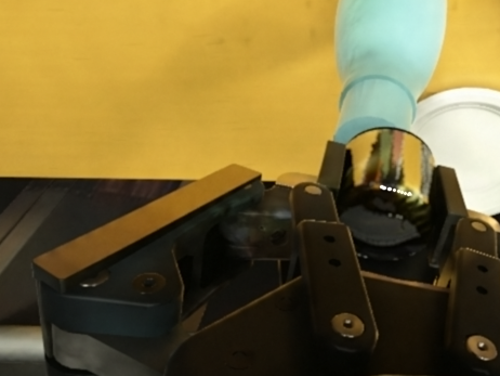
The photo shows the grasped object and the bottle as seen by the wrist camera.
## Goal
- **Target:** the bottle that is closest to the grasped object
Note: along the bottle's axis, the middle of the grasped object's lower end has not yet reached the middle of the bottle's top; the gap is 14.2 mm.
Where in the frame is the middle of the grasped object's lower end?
[387, 164]

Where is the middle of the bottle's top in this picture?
[370, 149]

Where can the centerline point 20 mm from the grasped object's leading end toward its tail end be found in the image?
[384, 199]

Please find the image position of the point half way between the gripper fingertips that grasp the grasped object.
[384, 177]

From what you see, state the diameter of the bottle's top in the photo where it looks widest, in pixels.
77

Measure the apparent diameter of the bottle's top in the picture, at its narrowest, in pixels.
61

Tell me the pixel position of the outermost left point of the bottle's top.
[332, 144]

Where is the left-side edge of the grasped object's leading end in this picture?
[341, 158]

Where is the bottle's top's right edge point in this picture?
[409, 154]

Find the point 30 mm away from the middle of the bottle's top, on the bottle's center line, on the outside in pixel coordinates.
[363, 198]

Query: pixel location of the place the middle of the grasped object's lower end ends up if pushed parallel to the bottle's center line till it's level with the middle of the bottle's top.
[390, 143]

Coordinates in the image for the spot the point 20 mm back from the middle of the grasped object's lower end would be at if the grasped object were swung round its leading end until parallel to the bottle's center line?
[384, 199]

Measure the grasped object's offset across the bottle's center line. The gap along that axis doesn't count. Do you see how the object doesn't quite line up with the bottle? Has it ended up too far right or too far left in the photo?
It's ended up too far right.

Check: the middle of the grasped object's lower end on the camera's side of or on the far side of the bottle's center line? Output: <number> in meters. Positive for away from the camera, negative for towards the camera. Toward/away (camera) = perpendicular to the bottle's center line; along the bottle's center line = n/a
-0.005
